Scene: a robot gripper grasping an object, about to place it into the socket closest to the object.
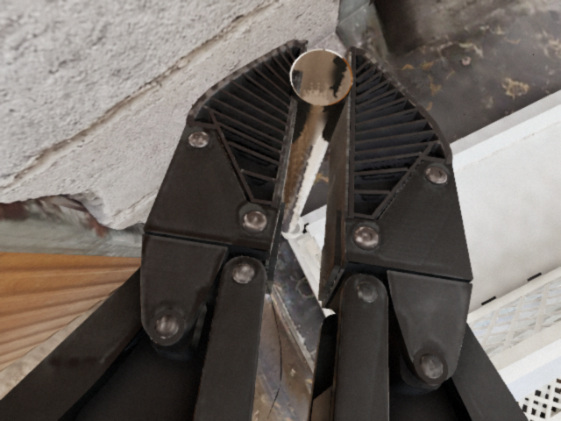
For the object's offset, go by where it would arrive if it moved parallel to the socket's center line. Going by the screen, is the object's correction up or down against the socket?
The correction is up on the screen.
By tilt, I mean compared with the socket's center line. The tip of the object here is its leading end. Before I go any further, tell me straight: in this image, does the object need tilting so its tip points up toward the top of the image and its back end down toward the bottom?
Yes
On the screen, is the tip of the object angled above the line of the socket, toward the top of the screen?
No
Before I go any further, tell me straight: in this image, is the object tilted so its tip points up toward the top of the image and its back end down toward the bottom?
No
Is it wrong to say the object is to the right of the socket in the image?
Yes
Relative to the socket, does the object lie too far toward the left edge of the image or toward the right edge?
It lies too far toward the left edge.
